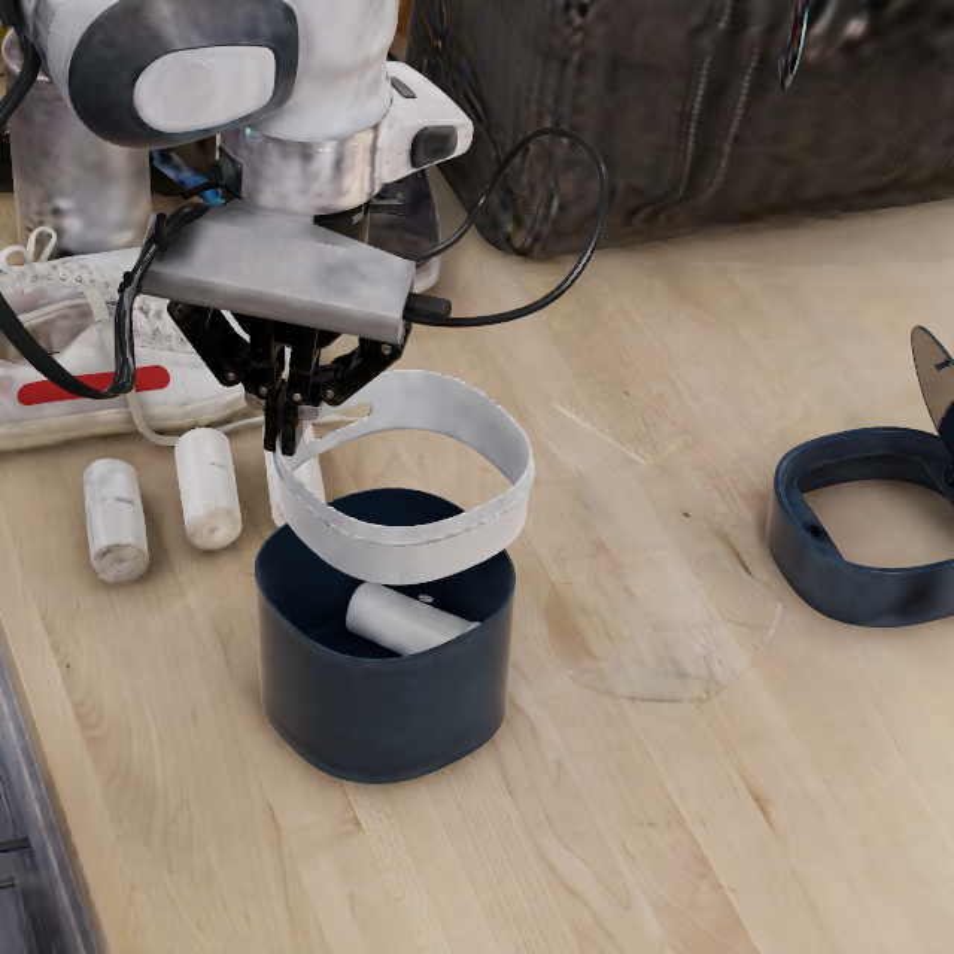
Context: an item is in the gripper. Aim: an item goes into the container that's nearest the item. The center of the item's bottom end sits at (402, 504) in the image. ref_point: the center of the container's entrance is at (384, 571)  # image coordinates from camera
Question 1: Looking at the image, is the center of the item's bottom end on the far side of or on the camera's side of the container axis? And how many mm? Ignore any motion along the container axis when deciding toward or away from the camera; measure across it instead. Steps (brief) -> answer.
Lower end at (402, 504), container at (384, 571)
Gap along the axis ≈ 20.4 mm
Pushed straight in, it lands at (401, 532)
Its miss has a component of 39.8 px away from the camera
Scale that way ≈ 1.2 px/mm
Offset = 39.8 / 1.2 = 33.2 mm
Final answer: 33.2 mm to the far side

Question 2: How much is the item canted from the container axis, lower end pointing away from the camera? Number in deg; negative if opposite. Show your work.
Lower end at (402, 504)
30 mm back along its center line: (404, 461)
If it were straight, that would be at (403, 462)
The difference has a component of 0.5 px away from the camera
At about 1.17 px/mm, that's 0.5 / 1.17 = 0.4 mm
Its back end leans asin(0.4 / 30) = 1° that way, so its lower end points towards the camera
Final answer: -1
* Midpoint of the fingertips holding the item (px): (281, 444)
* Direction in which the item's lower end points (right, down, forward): [-0.05, 0.78, 0.63]
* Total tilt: 1 deg
